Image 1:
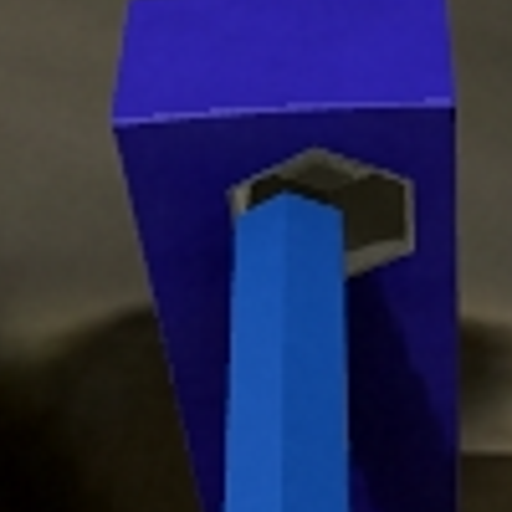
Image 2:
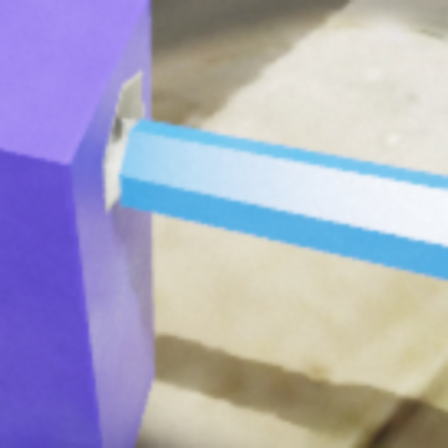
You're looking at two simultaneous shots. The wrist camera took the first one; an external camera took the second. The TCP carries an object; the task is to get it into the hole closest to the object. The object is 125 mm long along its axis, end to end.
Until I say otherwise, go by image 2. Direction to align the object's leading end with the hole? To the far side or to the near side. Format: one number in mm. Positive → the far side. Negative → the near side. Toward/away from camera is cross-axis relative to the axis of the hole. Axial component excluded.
+1.4
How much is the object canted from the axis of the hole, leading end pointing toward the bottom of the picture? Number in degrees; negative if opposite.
+1
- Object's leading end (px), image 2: (131, 161)
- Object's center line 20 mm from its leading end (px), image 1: (289, 400)
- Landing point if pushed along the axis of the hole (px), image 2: (118, 158)
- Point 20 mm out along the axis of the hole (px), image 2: (321, 180)
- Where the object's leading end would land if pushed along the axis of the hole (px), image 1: (291, 224)
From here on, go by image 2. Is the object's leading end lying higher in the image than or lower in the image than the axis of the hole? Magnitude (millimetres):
2.2 mm lower
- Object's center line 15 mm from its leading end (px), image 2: (279, 192)
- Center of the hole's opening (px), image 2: (124, 139)
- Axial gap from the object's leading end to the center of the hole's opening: 1.4 mm
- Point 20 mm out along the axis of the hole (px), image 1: (322, 383)
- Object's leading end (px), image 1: (290, 234)
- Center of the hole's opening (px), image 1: (322, 219)
